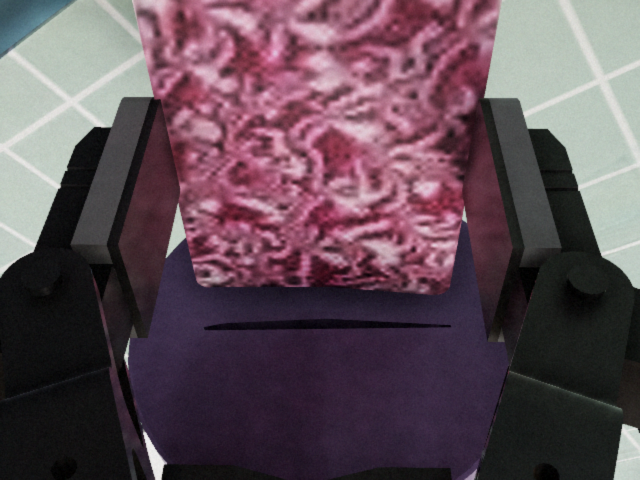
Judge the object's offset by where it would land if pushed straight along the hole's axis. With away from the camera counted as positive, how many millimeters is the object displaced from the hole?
4.6 mm

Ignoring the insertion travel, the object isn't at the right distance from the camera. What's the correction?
Bring it closer to the camera.

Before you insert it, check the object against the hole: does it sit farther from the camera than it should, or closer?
Farther

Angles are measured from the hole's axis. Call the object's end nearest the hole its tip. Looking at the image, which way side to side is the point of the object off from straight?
Left

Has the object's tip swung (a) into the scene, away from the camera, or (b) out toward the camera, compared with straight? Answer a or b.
b

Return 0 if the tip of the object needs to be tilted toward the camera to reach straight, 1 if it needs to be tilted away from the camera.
1

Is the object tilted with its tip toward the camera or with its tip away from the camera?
It's tilted 4° with its tip toward the camera.
